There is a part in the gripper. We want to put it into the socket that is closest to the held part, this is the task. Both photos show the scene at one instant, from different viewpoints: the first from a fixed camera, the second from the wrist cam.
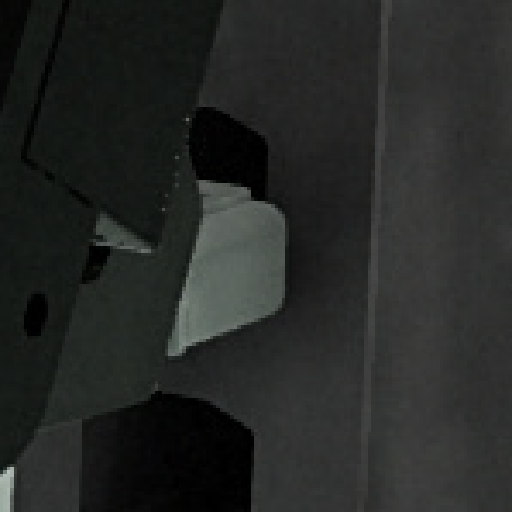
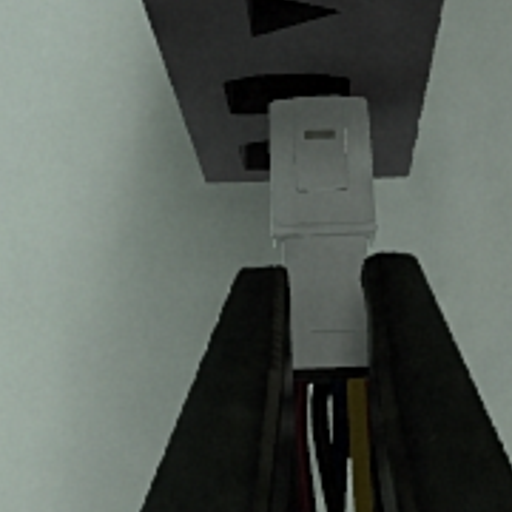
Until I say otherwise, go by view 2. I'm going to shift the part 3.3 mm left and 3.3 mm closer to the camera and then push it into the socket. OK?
Yes. It's already straight, so go ahead.
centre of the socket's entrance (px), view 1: (179, 188)
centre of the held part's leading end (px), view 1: (215, 244)
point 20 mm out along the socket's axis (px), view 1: (26, 234)
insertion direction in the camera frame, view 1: [0.49, -0.14, 0.86]
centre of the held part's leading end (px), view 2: (318, 108)
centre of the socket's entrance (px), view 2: (287, 95)
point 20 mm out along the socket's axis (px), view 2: (291, 292)
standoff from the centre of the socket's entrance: 0.4 mm
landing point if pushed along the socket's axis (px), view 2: (318, 105)
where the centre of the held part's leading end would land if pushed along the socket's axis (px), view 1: (218, 243)
